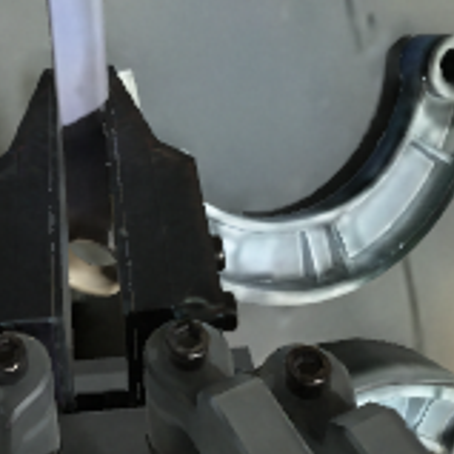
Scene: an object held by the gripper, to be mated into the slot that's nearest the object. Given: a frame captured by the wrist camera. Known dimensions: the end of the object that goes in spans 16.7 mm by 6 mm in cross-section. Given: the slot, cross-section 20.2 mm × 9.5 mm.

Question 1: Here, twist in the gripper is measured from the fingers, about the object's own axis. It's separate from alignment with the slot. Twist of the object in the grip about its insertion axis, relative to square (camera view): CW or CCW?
CW
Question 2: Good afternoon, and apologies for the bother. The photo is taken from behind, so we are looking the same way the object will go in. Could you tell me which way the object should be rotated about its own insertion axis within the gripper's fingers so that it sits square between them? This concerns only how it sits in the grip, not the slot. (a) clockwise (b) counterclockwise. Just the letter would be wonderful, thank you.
b
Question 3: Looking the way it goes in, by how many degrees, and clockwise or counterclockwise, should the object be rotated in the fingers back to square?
It should be rotated 17.5° counterclockwise back to square.
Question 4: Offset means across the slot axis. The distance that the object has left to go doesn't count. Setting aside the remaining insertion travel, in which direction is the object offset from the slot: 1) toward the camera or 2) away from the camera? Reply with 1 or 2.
2
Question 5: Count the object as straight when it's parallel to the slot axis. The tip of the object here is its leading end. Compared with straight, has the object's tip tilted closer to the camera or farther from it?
Farther from the camera.
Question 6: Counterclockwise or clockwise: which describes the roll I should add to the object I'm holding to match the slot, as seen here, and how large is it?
Counterclockwise, 17.8°.
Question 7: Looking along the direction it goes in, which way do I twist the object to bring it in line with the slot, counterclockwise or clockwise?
Twist it 17.8° counterclockwise.
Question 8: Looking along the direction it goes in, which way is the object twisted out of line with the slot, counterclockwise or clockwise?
It's twisted 17.8° clockwise out of line.
